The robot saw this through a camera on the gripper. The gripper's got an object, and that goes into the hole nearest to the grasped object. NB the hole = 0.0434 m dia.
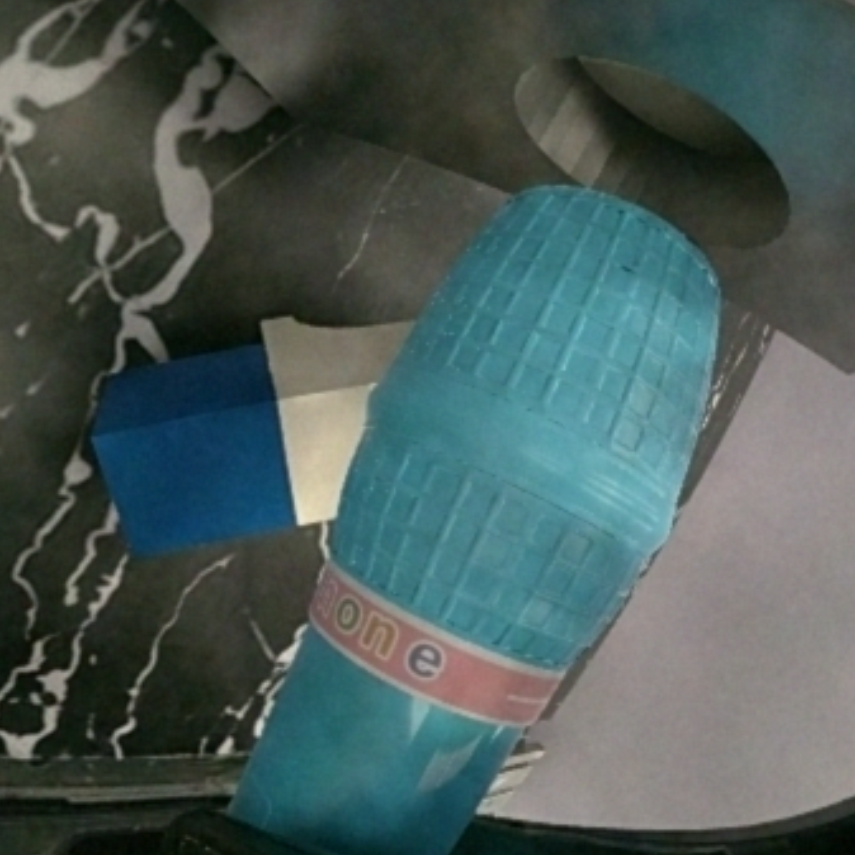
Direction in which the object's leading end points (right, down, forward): [0.43, -0.90, -0.04]

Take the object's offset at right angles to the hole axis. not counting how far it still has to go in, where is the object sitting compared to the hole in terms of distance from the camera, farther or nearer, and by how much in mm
farther, 8.4 mm

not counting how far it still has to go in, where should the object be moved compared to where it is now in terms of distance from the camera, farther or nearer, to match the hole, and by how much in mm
nearer, 8.4 mm
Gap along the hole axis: 12.5 mm
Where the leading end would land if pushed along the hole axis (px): (646, 186)
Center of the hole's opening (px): (649, 160)

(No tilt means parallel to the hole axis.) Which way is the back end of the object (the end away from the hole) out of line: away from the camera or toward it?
Toward it

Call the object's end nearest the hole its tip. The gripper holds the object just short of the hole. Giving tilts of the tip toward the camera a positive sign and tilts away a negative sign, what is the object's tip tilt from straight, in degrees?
-7.9°
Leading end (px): (613, 249)

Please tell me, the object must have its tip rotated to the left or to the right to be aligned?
To the right.
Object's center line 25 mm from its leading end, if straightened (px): (538, 388)
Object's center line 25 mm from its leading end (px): (552, 391)
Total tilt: 9.0 degrees
